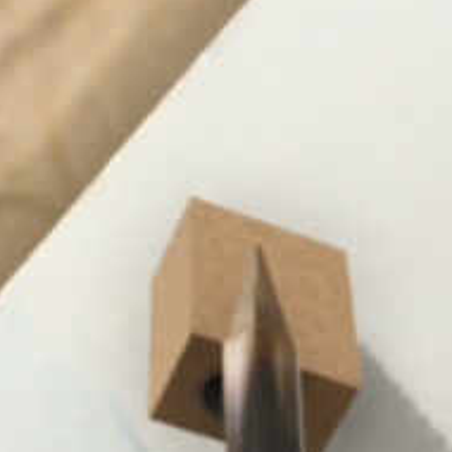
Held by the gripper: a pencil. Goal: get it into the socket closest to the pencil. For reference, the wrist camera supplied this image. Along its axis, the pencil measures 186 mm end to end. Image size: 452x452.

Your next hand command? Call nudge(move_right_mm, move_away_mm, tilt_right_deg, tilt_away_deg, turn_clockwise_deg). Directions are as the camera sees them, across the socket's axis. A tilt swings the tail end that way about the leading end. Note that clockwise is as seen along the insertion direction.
nudge(-3.3, 19.7, 1, -11, 0)

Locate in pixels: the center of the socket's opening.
[233, 395]

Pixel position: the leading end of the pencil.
[257, 246]

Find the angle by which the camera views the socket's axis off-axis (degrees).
38°

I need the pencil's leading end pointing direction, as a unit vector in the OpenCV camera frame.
[-0.03, -0.81, 0.59]

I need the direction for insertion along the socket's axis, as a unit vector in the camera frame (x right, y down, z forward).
[-0.03, -0.68, 0.73]

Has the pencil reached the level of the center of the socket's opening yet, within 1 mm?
yes

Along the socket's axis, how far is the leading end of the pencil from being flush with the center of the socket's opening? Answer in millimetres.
0.3 mm

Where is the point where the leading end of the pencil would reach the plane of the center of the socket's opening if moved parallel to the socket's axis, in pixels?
[257, 245]
